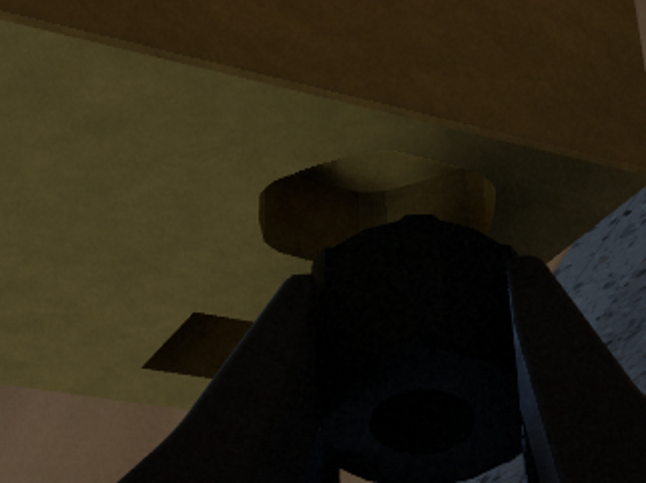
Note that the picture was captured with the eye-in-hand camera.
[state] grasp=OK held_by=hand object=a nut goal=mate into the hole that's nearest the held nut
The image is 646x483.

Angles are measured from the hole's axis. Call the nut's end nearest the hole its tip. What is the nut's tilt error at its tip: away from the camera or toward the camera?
The tip is off by 16° away from the camera.

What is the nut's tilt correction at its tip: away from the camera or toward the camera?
The tip needs 16° toward the camera.

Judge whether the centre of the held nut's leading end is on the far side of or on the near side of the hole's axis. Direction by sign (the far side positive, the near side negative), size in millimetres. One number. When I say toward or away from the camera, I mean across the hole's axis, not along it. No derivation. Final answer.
-0.1

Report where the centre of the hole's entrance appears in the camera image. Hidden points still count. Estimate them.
x=377, y=214

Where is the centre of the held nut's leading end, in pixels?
x=416, y=286

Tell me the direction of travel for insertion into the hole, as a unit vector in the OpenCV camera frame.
[-0.06, -0.83, 0.55]

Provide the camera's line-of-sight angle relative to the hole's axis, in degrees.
62

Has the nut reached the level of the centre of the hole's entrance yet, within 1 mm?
No

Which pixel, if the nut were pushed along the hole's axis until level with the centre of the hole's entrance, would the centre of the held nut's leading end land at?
x=412, y=212

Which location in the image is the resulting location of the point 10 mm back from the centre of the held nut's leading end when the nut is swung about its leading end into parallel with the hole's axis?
x=421, y=385

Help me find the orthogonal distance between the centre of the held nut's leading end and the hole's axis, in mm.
3.4
